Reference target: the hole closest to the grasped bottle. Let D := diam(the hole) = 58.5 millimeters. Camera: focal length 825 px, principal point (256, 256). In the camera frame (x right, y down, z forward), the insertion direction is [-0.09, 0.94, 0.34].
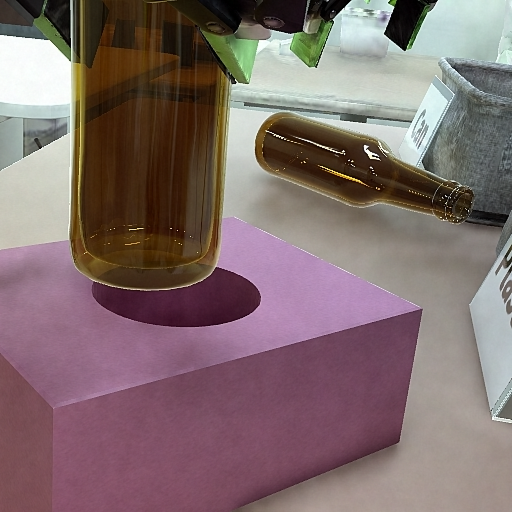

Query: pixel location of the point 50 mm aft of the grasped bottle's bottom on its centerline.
(150, 129)
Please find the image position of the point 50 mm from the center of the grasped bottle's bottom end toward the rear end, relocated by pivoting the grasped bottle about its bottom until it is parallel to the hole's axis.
(151, 129)
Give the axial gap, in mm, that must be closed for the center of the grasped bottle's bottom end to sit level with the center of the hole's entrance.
3.2 mm
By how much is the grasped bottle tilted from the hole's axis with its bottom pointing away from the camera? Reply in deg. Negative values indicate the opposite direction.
-1
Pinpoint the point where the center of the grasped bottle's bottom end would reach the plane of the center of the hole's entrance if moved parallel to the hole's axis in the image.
(144, 276)
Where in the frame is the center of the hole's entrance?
(177, 290)
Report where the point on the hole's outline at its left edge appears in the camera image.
(91, 286)
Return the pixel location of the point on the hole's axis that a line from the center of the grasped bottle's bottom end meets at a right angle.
(177, 282)
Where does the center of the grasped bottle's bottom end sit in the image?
(144, 267)
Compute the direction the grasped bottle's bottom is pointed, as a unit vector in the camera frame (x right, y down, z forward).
[-0.08, 0.94, 0.33]
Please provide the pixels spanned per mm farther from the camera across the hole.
1.1
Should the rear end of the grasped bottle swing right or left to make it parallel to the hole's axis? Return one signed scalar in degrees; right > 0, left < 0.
1
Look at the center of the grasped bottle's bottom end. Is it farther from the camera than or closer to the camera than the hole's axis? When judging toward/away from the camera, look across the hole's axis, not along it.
Farther
